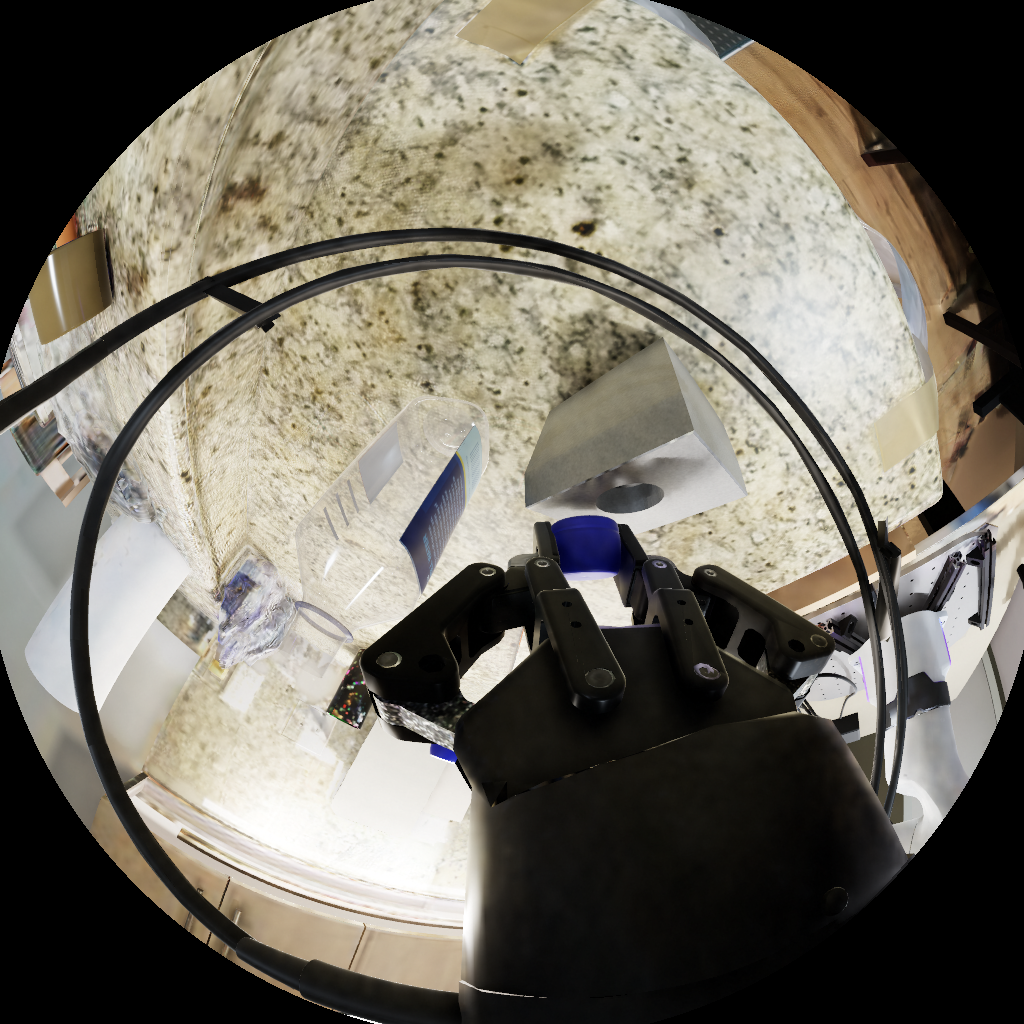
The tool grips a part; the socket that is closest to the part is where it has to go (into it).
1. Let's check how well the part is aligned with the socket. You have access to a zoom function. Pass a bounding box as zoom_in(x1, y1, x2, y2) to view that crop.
zoom_in(440, 380, 740, 680)
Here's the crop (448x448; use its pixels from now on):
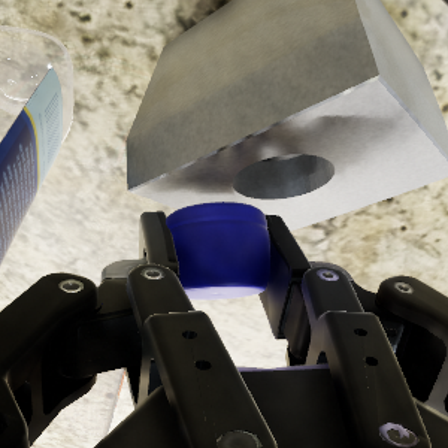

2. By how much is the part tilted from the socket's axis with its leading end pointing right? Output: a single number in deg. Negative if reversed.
2

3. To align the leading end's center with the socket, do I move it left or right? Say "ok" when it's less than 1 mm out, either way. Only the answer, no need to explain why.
Right

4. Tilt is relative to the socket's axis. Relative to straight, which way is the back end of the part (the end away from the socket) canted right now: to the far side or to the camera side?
Far side

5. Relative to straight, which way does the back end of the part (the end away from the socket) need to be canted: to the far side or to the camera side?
Camera side

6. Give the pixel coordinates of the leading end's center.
[214, 215]

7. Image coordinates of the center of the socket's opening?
[283, 178]

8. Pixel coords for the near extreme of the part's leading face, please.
[209, 200]

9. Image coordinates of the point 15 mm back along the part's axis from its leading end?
[217, 265]

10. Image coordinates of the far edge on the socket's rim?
[283, 198]

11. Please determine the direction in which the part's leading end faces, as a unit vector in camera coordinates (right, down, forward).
[-0.01, -0.95, 0.32]

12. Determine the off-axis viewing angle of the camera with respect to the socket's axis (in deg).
66

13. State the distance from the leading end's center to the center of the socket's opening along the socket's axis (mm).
9.9

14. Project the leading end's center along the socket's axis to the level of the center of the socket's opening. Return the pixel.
[211, 185]

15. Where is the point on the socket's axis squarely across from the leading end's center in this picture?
[288, 209]
